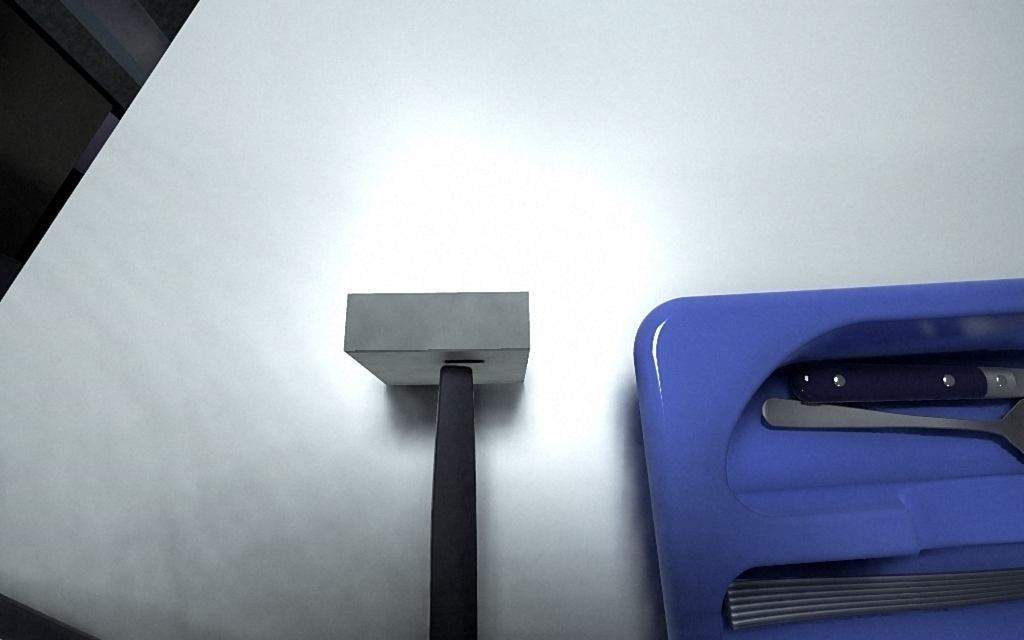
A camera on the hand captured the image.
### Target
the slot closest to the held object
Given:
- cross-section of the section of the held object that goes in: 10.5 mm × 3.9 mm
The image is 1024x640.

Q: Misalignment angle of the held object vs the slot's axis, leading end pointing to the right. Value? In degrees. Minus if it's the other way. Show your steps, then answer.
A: Leading end at [456, 365]
50 mm back along its center line: [453, 542]
If it were straight, that would be at [454, 541]
The difference has a component of 1.0 px to the left
At about 3.64 px/mm, that's 1.0 / 3.64 = 0.3 mm
Its rear end leans asin(0.3 / 50) = 0° that way
=> 0

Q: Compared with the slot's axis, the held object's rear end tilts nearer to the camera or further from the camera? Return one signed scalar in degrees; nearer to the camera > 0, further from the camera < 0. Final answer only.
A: 4

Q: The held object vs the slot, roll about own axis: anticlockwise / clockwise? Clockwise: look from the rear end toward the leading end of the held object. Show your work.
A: Across its leading end, its midline runs from [440, 364] to [471, 366]
Matched to the slot, that would run from [440, 366] to [472, 365]
So it's rolled about 16° clockwise
=> Clockwise

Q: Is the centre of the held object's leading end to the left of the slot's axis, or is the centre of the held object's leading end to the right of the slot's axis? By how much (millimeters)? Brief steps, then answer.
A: Leading end at [456, 365], slot at [463, 361]
Gap along the axis ≈ 1.4 mm
Pushed straight in, it lands at [456, 361]
Its miss has a component of 7.3 px to the left
Scale that way ≈ 3.27 px/mm
Offset = 7.3 / 3.27 = 2.2 mm
=> 2.2 mm left
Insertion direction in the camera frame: [-0.02, -0.96, 0.28]
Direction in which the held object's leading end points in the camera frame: [-0.02, -0.94, 0.35]
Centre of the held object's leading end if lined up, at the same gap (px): [463, 365]
